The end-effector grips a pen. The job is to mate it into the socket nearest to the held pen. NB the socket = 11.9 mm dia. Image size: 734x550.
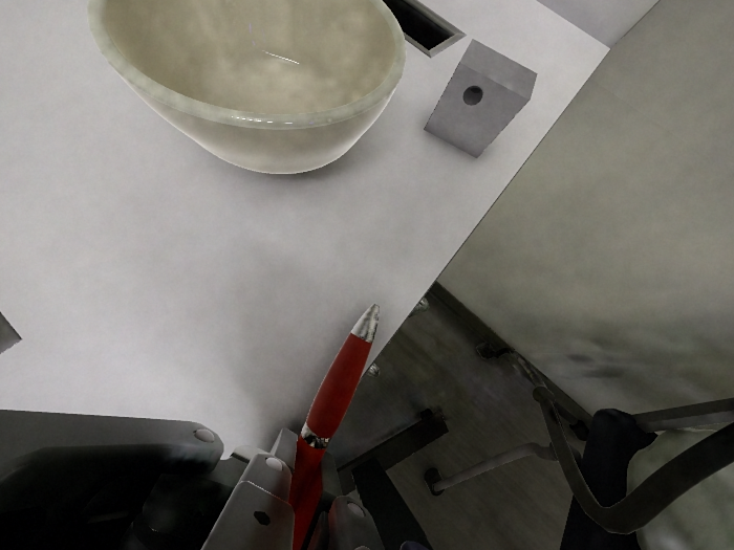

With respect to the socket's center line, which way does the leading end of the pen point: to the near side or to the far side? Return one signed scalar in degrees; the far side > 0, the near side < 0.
-12.4
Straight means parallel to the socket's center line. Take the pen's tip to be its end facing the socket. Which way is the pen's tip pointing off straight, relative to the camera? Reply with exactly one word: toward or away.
toward
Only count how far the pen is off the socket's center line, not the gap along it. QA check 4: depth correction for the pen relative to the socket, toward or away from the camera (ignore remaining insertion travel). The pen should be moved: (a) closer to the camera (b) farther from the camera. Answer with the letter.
a
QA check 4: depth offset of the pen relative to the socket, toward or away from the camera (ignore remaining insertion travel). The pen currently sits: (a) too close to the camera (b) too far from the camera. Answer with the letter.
b
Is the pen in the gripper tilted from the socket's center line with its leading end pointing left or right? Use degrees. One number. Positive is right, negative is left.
0.2
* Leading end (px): (376, 305)
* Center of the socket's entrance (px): (472, 95)
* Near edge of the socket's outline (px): (477, 86)
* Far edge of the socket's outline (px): (468, 105)
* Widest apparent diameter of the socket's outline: 21 px
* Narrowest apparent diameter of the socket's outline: 18 px
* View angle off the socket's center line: 27.8 degrees
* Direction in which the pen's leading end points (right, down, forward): [0.44, -0.87, 0.20]
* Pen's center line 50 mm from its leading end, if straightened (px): (317, 434)
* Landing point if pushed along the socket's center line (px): (466, 109)
